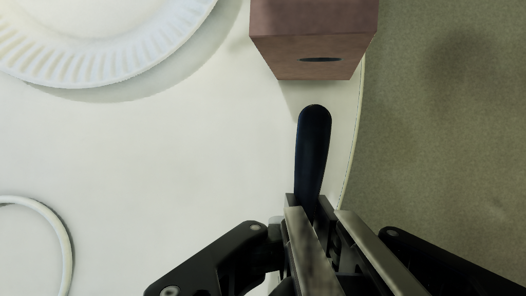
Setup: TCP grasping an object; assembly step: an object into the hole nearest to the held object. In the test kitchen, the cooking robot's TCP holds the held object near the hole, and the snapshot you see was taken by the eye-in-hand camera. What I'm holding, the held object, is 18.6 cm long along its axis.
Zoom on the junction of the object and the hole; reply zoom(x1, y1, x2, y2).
zoom(200, 0, 430, 230)
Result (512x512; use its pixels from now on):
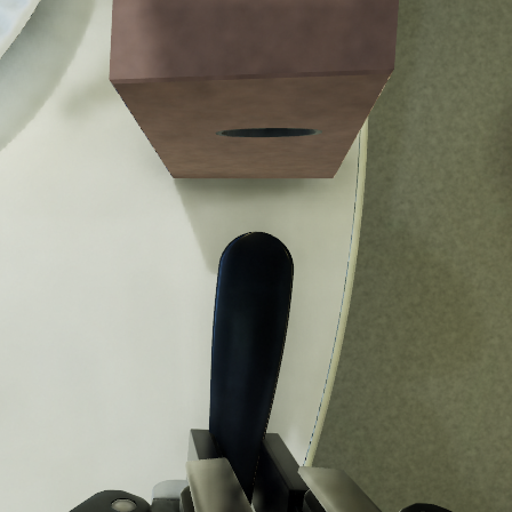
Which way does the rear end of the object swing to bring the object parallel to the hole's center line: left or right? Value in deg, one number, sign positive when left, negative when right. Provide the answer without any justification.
-2.7
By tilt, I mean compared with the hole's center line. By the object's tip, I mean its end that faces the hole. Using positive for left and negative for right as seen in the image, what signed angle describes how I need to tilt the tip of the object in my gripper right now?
2.7°
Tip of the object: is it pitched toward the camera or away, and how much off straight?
Toward, 9.5°
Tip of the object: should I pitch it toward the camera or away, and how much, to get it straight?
Away, 9.5°
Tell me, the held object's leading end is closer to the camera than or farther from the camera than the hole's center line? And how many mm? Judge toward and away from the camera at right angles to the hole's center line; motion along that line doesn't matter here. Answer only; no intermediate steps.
Farther, 10.6 mm
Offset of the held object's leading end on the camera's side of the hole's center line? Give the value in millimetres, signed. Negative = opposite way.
-10.6
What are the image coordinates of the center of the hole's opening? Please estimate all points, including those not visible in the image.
x=267, y=132
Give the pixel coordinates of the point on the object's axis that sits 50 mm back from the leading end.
x=240, y=409
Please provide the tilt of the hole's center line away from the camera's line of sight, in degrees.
72.7 degrees
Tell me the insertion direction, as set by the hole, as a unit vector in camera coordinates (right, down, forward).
[0.05, -1.00, -0.04]
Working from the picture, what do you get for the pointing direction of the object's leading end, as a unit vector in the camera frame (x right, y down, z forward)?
[0.06, -0.98, -0.21]
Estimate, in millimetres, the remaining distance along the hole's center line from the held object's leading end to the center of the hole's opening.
22.6 mm
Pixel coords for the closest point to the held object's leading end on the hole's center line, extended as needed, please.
x=262, y=225
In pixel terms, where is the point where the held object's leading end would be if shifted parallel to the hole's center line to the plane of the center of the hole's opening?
x=263, y=145
